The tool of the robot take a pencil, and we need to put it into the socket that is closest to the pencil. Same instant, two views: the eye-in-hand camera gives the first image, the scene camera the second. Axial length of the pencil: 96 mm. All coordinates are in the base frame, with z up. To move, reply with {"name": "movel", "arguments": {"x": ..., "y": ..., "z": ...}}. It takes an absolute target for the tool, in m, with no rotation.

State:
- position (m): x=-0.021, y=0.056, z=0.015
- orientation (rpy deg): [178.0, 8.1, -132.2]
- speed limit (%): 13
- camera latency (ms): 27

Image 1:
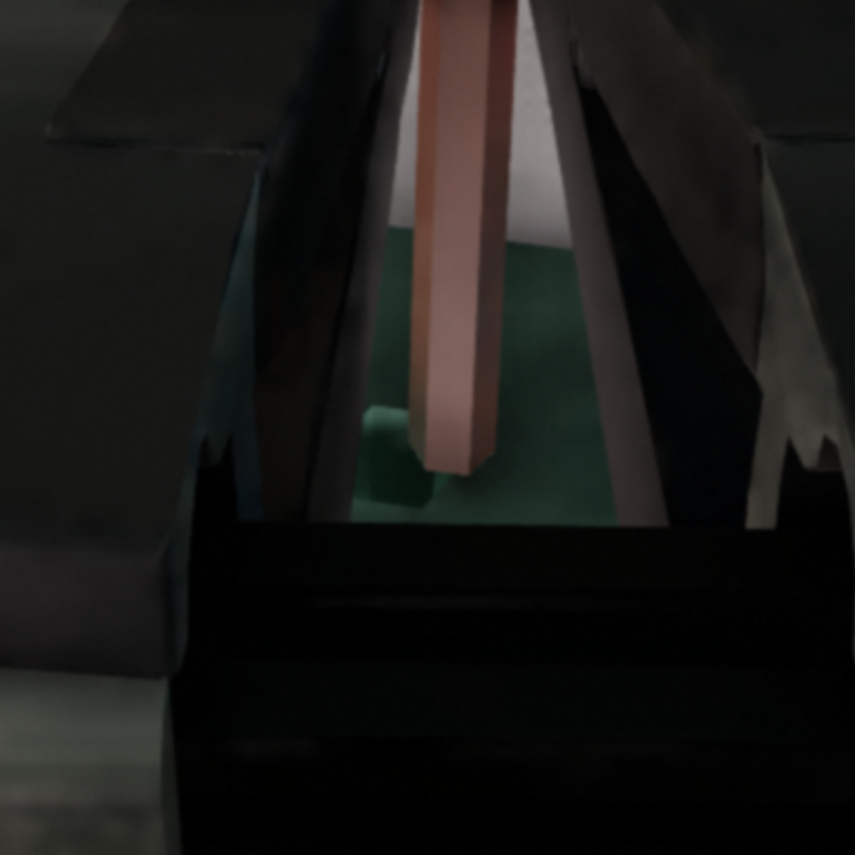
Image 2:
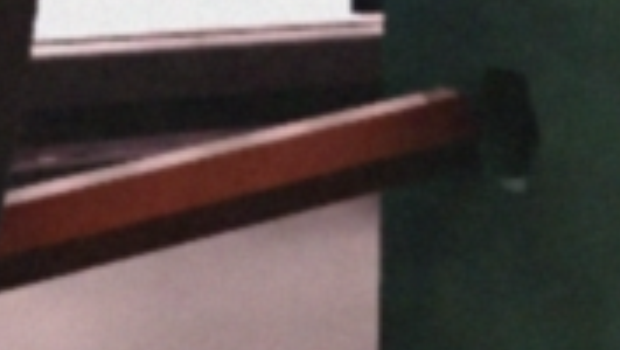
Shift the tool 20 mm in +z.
{"name": "movel", "arguments": {"x": -0.021, "y": 0.056, "z": 0.035}}
